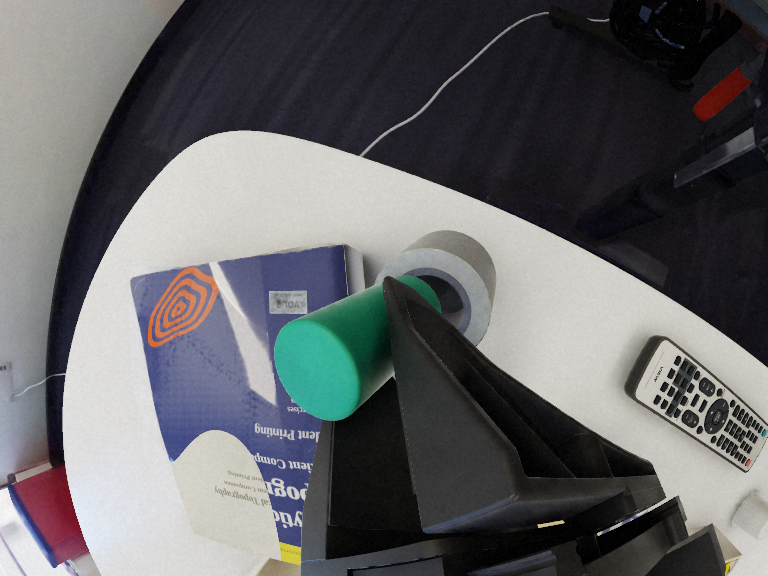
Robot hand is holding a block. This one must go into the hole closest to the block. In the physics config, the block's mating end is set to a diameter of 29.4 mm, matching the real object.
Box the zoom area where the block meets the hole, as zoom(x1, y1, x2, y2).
zoom(270, 230, 510, 470)
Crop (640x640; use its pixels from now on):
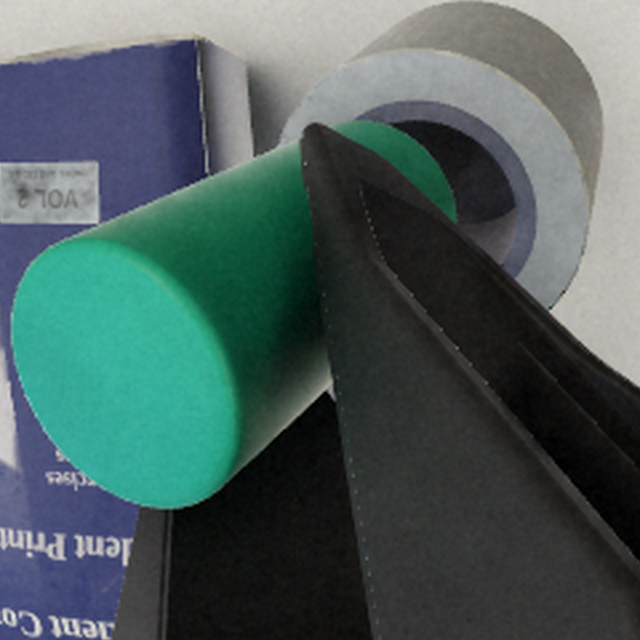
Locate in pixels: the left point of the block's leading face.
[285, 196]
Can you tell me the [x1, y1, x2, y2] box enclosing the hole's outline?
[334, 120, 516, 295]
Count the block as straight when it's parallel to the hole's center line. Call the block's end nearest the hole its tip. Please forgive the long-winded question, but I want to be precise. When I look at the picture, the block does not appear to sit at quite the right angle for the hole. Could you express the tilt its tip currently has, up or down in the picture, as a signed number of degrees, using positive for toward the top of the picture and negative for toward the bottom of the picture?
-6°
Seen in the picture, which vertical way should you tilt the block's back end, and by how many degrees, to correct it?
Down, 6°
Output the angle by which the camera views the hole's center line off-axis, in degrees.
27°
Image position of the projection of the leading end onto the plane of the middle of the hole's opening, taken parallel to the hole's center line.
[388, 187]
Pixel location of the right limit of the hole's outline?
[517, 225]
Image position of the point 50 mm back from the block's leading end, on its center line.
[173, 337]
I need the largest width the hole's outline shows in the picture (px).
189 px
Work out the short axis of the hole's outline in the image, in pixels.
168 px
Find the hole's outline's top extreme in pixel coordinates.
[428, 120]
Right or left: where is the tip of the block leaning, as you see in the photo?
right
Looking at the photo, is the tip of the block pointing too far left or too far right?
It's pointing too far right.
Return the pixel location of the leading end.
[368, 213]
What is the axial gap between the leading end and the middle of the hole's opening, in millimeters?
10.9 mm
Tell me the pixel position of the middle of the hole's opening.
[423, 211]
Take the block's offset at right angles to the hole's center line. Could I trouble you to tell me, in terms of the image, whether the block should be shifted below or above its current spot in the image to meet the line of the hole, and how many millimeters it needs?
Below, 3.4 mm
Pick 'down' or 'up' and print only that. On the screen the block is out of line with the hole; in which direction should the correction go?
down
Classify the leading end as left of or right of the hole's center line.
Left
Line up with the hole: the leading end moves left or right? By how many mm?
Right, 6.0 mm
